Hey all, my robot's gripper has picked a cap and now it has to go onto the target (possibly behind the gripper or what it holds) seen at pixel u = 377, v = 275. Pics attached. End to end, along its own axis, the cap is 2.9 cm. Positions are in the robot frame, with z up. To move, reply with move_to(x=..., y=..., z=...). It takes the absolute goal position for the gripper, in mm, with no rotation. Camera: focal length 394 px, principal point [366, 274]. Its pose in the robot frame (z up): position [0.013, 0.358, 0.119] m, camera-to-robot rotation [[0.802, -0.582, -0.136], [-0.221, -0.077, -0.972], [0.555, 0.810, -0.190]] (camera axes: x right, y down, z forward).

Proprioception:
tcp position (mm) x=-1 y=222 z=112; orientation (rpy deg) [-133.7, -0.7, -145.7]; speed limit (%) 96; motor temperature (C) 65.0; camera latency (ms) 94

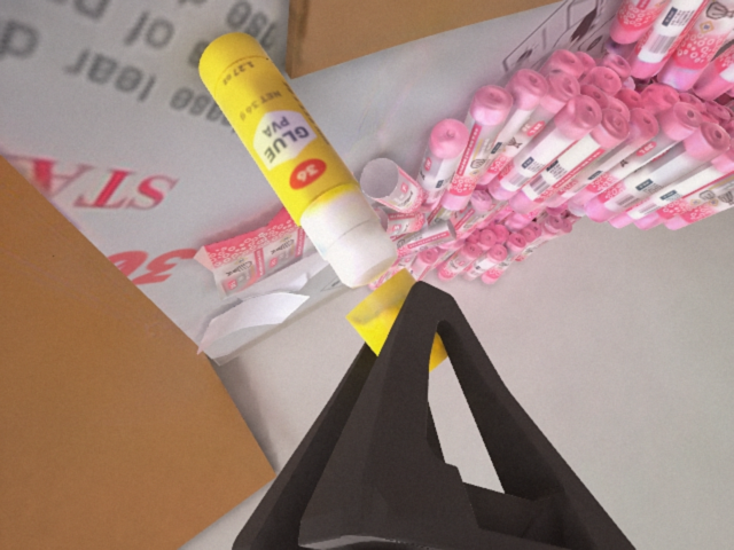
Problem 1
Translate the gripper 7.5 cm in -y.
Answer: move_to(x=-1, y=147, z=112)
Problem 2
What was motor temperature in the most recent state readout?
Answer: 65.0 C
